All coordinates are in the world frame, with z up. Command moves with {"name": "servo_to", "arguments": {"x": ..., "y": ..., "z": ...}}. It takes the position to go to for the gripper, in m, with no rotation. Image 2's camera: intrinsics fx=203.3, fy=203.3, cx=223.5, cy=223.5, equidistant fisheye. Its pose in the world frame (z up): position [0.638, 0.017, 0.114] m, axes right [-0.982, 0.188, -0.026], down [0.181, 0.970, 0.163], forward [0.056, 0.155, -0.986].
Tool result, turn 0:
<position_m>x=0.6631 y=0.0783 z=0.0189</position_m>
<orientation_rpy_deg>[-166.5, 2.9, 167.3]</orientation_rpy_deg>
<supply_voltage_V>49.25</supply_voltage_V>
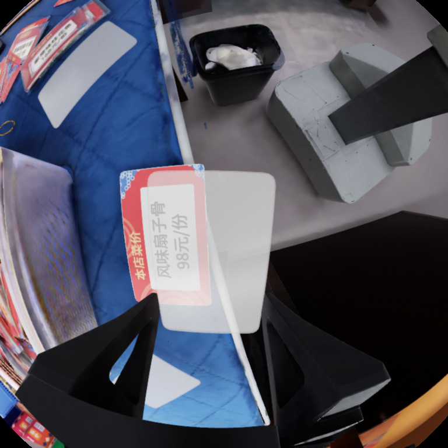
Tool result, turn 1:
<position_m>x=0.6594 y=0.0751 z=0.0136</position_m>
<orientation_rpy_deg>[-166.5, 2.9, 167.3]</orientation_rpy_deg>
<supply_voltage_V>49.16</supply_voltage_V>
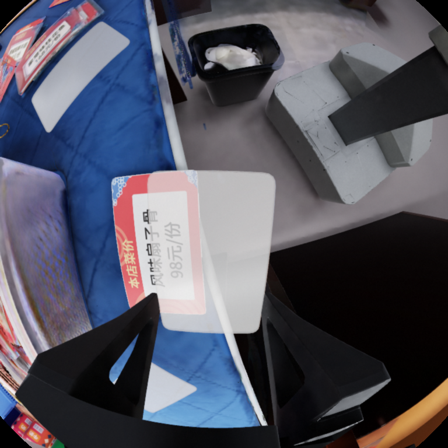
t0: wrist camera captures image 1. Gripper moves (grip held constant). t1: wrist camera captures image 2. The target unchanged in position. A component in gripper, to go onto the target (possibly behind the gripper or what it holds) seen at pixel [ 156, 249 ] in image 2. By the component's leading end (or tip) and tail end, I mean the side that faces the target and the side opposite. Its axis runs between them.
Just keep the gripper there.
{"name": "servo_to", "arguments": {"x": 0.6594, "y": 0.0751, "z": 0.0136}}
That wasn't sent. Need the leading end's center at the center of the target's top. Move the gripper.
{"name": "servo_to", "arguments": {"x": 0.6909, "y": 0.0647, "z": 0.0013}}
